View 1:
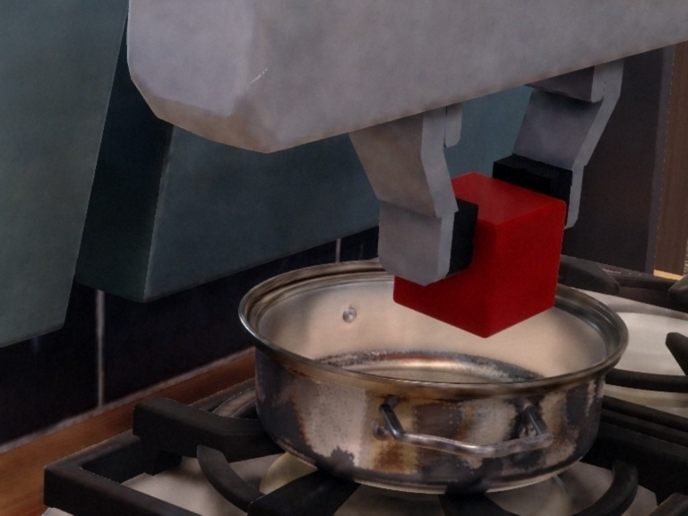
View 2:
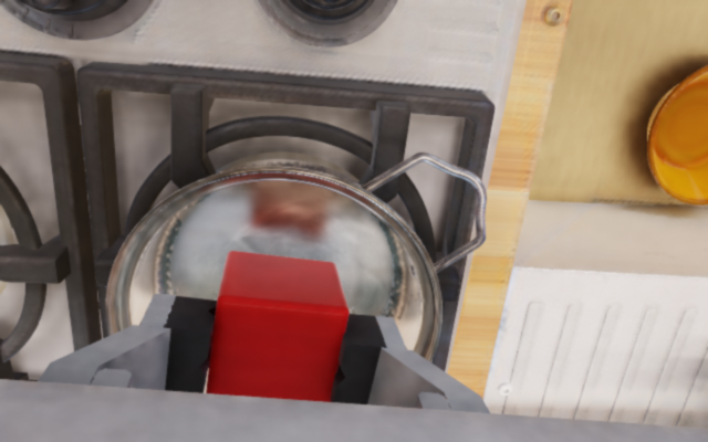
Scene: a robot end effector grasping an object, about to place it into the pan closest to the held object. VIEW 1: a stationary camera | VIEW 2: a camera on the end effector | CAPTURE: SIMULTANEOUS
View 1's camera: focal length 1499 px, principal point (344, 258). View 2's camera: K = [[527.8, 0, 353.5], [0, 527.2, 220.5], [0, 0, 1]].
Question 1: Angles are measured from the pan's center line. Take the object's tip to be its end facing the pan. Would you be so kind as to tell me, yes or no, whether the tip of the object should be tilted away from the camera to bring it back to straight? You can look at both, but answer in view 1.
No

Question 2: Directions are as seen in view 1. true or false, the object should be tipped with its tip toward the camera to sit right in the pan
true

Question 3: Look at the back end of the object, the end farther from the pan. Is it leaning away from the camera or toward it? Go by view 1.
Toward it

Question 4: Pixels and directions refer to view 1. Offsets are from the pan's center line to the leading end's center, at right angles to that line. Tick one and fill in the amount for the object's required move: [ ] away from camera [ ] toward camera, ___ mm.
Away from camera, 4.8 mm

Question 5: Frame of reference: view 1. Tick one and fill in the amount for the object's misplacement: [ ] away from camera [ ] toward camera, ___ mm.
Toward camera, 4.8 mm

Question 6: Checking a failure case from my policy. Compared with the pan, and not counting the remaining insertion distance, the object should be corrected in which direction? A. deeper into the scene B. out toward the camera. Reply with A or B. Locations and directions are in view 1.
A

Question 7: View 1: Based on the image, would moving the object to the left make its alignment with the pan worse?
No

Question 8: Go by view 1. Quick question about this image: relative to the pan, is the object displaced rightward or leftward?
It's displaced rightward.

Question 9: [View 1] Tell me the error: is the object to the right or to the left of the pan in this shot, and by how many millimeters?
To the right, 9.9 millimeters
